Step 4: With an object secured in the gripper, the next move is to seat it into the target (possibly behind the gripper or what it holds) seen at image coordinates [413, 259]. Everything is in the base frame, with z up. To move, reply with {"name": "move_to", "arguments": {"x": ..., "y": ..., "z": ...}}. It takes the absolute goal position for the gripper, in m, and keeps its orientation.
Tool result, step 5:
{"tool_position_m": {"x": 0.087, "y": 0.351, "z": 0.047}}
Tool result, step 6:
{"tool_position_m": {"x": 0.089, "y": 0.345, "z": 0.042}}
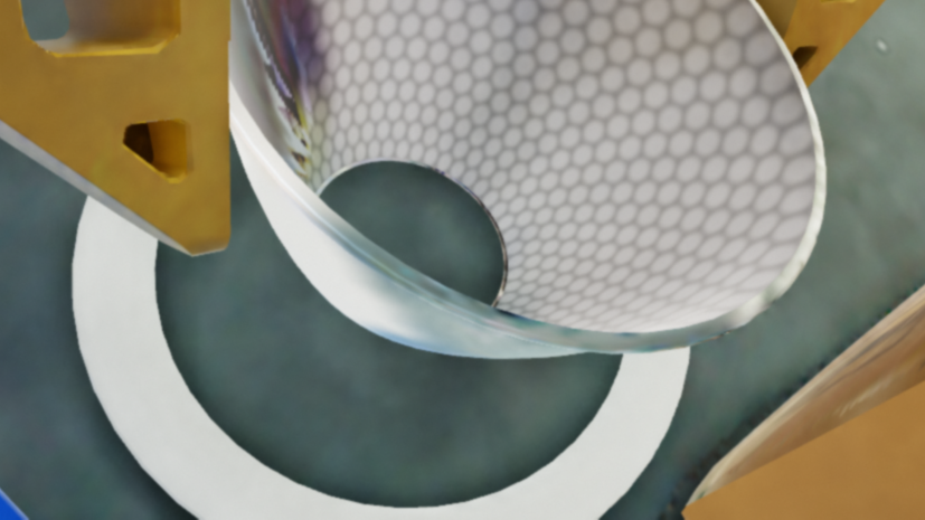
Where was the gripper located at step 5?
{"x": 0.087, "y": 0.351, "z": 0.047}

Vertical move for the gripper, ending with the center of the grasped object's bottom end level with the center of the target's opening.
{"name": "move_to", "arguments": {"x": 0.089, "y": 0.345, "z": 0.038}}
